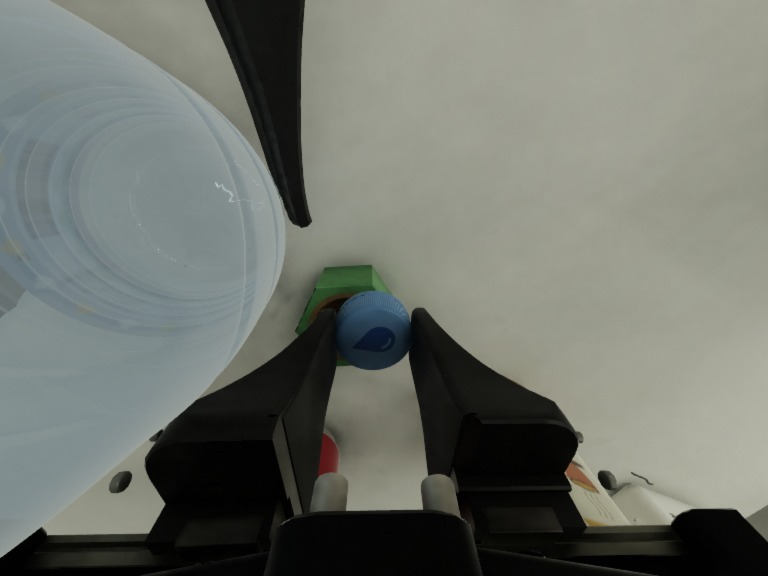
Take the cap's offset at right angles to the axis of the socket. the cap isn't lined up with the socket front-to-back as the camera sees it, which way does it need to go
back, away from the camera

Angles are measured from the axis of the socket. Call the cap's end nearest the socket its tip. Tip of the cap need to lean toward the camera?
No

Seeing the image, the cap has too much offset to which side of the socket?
The right

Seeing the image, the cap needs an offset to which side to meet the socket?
The left
